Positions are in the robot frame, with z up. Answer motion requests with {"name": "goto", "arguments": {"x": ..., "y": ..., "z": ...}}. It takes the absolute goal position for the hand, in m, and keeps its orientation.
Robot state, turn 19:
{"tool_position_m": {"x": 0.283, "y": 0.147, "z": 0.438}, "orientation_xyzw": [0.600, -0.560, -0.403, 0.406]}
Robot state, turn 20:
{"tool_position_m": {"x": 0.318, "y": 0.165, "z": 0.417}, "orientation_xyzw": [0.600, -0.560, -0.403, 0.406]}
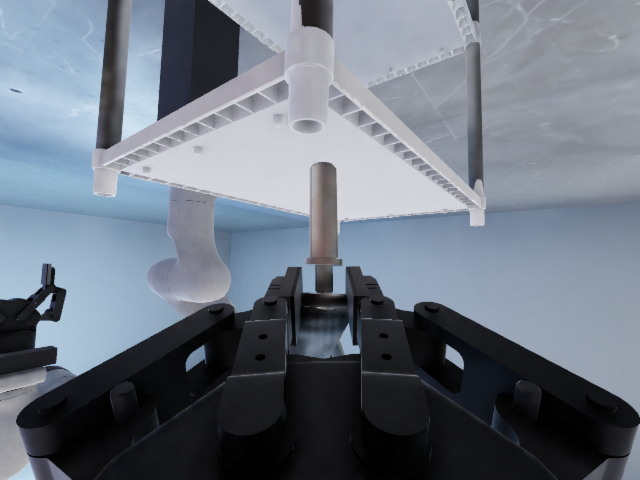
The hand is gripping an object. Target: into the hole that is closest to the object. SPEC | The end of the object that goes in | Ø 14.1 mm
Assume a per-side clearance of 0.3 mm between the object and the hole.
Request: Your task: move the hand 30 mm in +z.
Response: {"name": "goto", "arguments": {"x": 0.318, "y": 0.165, "z": 0.447}}

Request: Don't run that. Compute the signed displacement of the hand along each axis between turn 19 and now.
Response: {"x": 0.035, "y": 0.018, "z": -0.021}

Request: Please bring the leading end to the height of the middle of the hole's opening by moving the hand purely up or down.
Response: {"name": "goto", "arguments": {"x": 0.318, "y": 0.165, "z": 0.397}}
